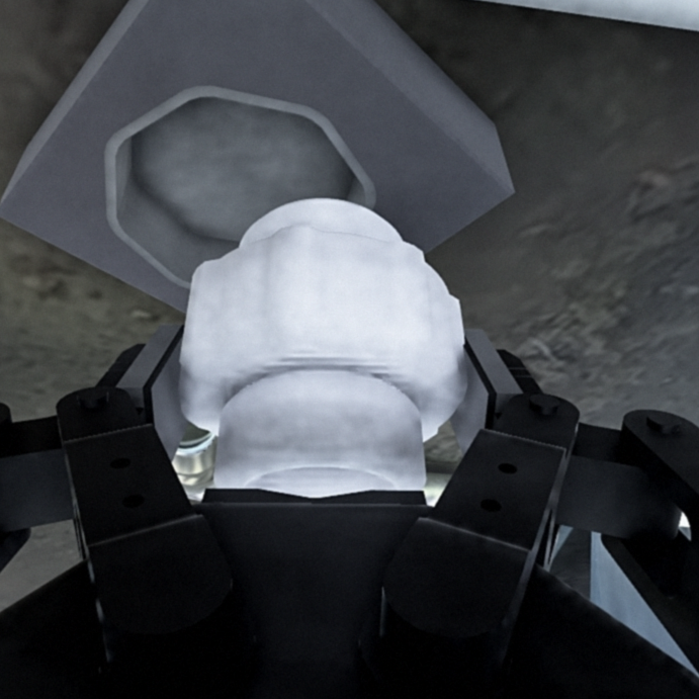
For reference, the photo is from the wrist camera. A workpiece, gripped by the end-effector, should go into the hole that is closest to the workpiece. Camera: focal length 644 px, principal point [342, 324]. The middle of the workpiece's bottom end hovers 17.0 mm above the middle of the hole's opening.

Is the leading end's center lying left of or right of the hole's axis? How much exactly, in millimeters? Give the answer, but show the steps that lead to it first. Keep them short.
Leading end at [322, 253], hole at [240, 210]
Gap along the axis ≈ 17.0 mm
Pushed straight in, it lands at [322, 210]
Its miss has a component of 82.1 px right
Scale that way ≈ 3.65 px/mm
Offset = 82.1 / 3.65 = 22.5 mm
=> right, 22.5 mm

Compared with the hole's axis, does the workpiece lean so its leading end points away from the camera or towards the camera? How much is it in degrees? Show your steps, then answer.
If it were straight, the workpiece would be seen about 44° from end-on
It's seen about 49° from end-on
Its tail end leans 49 - 44 = 5° away from the camera, so its leading end points towards the camera
=> towards, 5 degrees

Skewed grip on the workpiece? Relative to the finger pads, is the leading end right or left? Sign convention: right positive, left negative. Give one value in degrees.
-1
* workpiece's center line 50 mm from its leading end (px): [320, 429]
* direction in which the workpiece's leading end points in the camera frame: [-0.01, -0.82, 0.57]
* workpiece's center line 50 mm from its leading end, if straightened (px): [323, 420]
